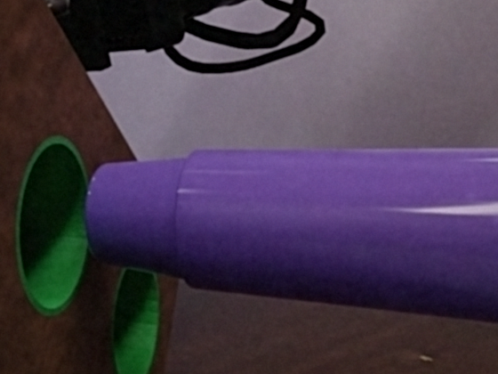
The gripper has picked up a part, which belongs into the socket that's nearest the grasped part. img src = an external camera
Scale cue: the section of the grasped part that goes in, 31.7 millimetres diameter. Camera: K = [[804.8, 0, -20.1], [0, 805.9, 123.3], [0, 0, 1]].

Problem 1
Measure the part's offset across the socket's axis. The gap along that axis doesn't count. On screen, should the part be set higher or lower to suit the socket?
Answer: lower

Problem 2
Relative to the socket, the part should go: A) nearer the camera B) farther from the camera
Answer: A

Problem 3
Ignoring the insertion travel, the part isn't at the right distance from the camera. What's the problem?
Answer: It's too far from the camera.

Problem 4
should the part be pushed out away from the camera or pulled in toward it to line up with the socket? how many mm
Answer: pulled in toward the camera, 15 mm
